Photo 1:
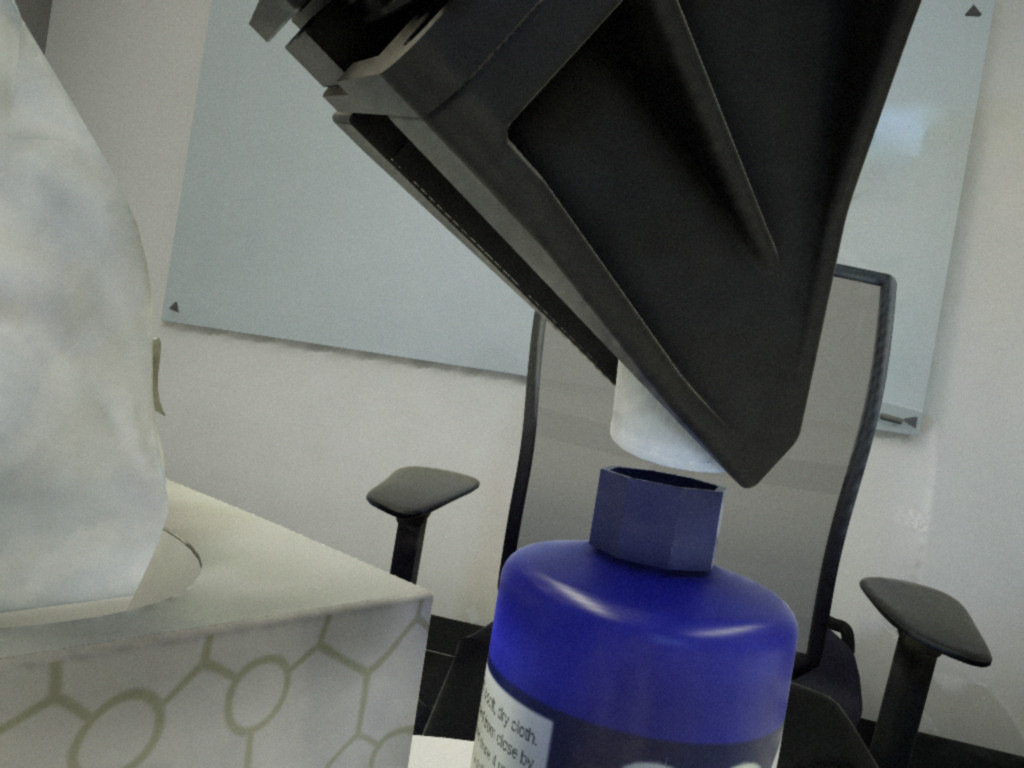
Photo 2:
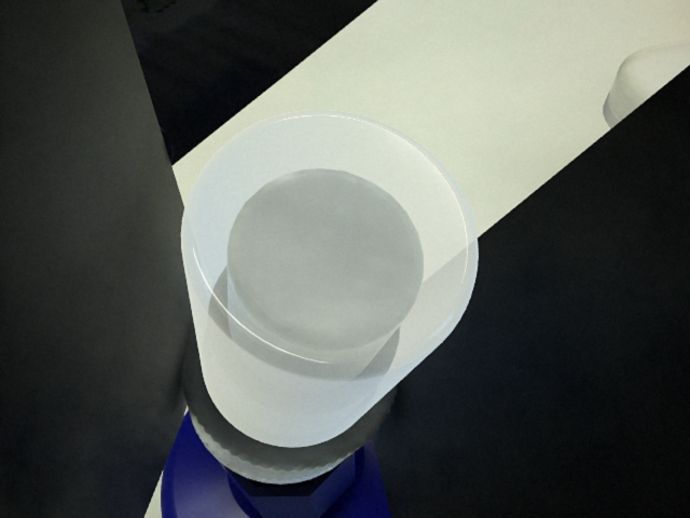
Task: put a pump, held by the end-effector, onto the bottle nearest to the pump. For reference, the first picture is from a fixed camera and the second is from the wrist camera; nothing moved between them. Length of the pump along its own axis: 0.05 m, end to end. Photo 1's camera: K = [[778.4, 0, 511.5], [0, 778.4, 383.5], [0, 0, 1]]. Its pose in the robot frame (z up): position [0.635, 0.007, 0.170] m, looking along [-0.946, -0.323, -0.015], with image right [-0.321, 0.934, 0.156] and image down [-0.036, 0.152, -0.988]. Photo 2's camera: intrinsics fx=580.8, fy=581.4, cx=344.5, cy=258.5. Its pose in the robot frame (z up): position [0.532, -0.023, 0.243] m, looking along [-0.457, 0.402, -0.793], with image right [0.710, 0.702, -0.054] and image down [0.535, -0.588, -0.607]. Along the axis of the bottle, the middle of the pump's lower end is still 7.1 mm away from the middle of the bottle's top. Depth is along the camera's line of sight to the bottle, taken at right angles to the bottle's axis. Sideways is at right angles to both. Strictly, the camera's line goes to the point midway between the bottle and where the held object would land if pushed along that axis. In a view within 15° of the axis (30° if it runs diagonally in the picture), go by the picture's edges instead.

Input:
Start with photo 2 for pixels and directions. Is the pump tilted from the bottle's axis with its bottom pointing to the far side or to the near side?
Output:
far side
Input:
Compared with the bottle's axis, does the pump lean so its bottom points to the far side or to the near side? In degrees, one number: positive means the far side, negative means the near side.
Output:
16.4
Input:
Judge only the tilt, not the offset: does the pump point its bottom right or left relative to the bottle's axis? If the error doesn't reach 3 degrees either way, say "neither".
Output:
left
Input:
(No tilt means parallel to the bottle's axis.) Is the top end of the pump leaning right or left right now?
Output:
Right
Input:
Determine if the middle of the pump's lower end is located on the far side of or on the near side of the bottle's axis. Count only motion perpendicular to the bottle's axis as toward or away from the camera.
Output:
far side
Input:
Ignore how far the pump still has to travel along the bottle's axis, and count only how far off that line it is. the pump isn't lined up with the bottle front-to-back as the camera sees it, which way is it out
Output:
back, away from the camera
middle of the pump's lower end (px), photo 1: (689, 440)
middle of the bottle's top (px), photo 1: (663, 478)
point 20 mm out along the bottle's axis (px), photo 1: (682, 363)
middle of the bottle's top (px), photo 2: (284, 426)
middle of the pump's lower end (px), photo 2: (283, 383)
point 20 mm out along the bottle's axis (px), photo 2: (262, 367)
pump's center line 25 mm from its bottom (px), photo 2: (301, 333)
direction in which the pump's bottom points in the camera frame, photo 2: [-0.17, 0.41, 0.89]
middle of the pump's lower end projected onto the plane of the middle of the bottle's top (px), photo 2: (289, 403)
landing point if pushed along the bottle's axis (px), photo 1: (683, 480)
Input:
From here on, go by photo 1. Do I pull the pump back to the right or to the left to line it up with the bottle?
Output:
left
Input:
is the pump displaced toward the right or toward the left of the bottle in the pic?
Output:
toward the right
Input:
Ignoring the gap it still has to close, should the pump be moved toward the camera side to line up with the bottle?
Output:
Yes
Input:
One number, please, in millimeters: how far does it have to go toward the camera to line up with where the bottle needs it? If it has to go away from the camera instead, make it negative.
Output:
+1.8 mm
